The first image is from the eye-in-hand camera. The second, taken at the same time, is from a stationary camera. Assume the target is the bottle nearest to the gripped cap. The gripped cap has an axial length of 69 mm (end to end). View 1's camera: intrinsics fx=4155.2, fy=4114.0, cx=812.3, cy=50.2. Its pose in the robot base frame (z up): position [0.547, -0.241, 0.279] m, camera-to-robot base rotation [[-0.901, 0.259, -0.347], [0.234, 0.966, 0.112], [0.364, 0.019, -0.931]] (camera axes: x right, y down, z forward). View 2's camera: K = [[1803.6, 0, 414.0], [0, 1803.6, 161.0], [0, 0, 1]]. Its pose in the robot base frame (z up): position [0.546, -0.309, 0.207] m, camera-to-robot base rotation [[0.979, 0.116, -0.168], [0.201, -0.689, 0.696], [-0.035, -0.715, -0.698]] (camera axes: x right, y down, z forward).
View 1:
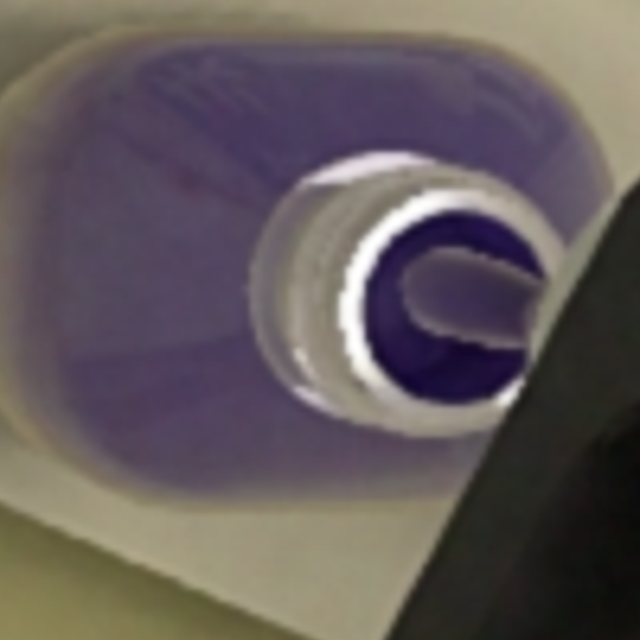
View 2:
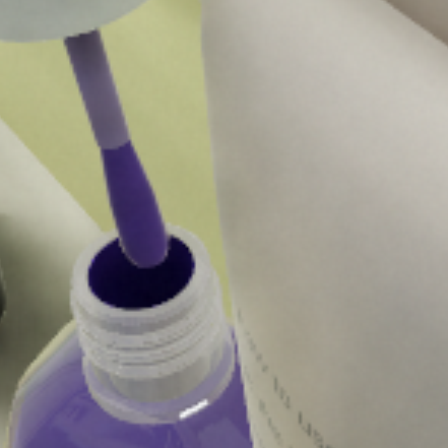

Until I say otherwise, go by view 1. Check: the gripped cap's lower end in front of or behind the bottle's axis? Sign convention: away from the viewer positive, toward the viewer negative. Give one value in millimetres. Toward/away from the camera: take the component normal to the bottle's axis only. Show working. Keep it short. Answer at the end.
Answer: View 1: leading end at [430, 285], bottle at [457, 307]
View 2: leading end at [150, 256], bottle at [140, 269]
Let g be the gap along the axis, d the offset away from view 1's camera, and s the offset downward in view 1
s ≈ -0.7 mm
In view 1 it looks -1.5 mm out along the axis: 0.29 g + 0.96 d + 0.01 s = -1.5
In view 2 it looks 0.8 mm out along the axis: 0.69 g + 0.61 d + 0.4 s = 0.8
Solving: g = 4.0 mm, d = -2.8 mm
Final answer: -2.8
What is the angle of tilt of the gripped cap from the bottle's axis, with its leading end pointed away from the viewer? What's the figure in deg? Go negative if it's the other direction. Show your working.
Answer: If it were straight, the gripped cap would be seen about 17° from end-on
It's seen about 26° from end-on
Its tail end leans 26 - 17 = 9° away from the viewer, so its leading end points toward the viewer
Final answer: -9
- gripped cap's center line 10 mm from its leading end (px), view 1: [526, 312]
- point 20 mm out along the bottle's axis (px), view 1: [592, 344]
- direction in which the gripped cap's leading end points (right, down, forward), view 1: [-0.50, -0.07, 0.87]
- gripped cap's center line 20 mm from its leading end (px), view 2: [89, 61]
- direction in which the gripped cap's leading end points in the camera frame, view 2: [0.14, 0.78, 0.61]
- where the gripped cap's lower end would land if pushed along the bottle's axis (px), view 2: [156, 288]
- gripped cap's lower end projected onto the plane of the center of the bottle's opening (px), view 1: [406, 279]
